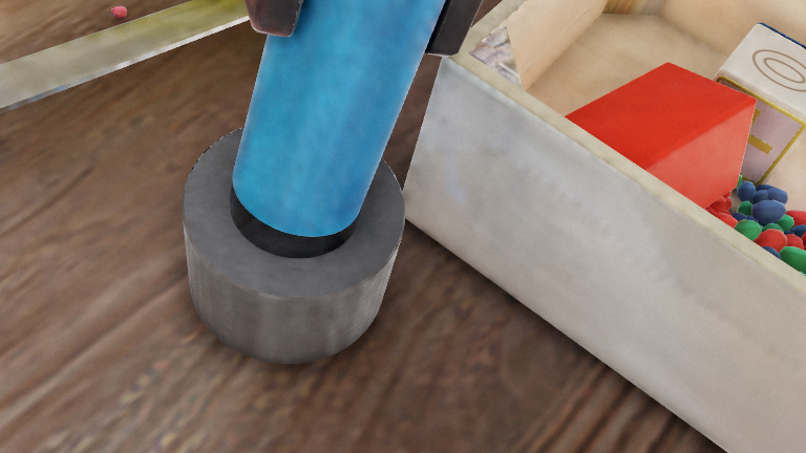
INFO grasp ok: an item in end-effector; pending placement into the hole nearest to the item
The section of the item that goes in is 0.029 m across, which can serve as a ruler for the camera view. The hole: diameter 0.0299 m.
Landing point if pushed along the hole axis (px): (296, 202)
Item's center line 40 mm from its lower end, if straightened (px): (310, 60)
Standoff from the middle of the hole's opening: 4.7 mm
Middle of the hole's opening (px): (296, 201)
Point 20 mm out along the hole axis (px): (302, 145)
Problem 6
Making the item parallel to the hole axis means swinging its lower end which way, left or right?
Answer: Right
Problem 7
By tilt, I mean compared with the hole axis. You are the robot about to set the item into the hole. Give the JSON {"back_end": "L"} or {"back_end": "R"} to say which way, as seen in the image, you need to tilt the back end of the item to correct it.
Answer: {"back_end": "L"}
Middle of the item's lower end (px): (297, 190)
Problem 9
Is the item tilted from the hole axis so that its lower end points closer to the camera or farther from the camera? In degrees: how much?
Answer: Closer, 12°
